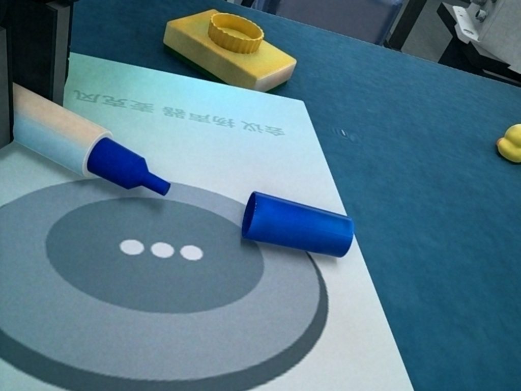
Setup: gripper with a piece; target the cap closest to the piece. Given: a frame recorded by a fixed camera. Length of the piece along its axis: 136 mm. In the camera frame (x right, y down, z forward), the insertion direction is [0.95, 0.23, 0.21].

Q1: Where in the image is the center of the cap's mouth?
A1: (248, 214)
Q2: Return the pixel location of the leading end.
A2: (166, 189)
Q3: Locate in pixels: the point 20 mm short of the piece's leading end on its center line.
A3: (105, 157)
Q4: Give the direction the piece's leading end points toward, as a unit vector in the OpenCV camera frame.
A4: [0.89, 0.45, -0.11]
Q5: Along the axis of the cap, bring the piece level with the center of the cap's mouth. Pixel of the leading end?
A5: (250, 209)
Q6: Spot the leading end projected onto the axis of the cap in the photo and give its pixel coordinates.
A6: (165, 194)
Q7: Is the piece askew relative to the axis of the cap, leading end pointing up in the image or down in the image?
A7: down
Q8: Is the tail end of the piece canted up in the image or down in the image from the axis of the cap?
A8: up
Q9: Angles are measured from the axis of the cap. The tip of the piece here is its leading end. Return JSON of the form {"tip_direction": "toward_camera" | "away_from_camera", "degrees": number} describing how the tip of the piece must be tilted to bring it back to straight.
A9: {"tip_direction": "away_from_camera", "degrees": 18}
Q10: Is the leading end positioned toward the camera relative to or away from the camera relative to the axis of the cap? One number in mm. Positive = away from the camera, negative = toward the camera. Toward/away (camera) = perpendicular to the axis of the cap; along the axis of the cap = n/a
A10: -1.3
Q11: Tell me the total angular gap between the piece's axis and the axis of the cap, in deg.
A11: 22
